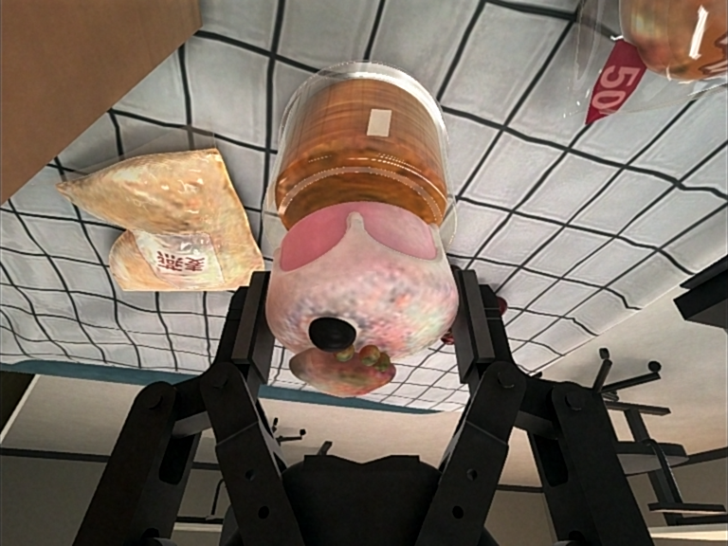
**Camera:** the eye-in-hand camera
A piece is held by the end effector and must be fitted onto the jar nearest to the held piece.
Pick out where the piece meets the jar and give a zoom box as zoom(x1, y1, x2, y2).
zoom(140, 110, 540, 510)
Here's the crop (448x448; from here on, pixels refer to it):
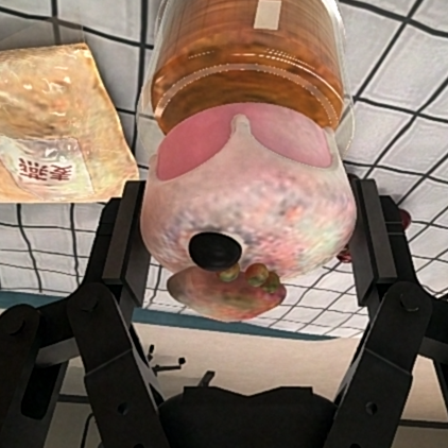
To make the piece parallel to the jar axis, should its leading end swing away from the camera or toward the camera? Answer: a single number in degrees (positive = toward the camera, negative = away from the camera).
-0.6
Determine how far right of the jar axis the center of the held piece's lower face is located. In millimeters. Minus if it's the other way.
1.1
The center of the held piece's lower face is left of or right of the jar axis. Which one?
right
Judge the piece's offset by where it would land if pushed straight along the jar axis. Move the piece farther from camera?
No
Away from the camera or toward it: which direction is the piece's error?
Away from the camera.
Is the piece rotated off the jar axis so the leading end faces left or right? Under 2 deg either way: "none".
left
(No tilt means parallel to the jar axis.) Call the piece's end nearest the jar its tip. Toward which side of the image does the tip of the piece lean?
Left
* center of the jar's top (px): [245, 140]
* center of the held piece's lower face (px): [247, 161]
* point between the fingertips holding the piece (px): [250, 192]
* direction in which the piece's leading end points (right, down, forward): [-0.07, -0.80, 0.59]
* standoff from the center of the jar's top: 6.5 mm
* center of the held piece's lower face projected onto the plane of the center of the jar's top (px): [248, 148]
